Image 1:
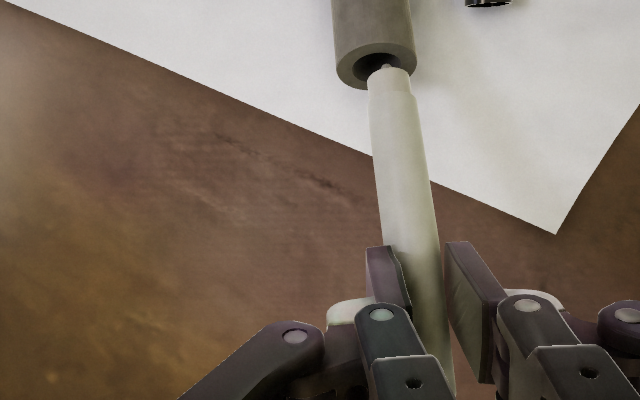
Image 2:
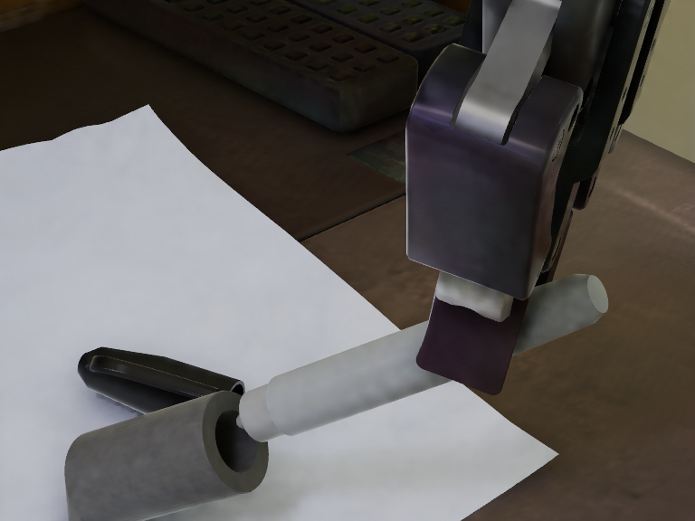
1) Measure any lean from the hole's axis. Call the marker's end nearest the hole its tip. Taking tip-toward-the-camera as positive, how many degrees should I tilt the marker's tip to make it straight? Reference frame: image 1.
2 degrees
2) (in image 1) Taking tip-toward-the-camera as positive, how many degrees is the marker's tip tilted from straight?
-2 degrees
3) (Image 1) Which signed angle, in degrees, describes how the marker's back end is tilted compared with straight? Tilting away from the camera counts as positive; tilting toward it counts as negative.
-2°
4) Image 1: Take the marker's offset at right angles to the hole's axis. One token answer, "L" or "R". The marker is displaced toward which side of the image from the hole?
R
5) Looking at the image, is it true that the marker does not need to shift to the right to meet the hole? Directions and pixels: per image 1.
Yes
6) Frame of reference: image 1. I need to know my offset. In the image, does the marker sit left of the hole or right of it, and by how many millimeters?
Right of it, 3.1 mm
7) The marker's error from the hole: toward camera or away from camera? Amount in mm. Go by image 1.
Toward camera, 3.2 mm.
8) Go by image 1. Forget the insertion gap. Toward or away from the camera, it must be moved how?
Away from the camera
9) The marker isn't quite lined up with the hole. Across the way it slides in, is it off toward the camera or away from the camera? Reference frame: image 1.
toward
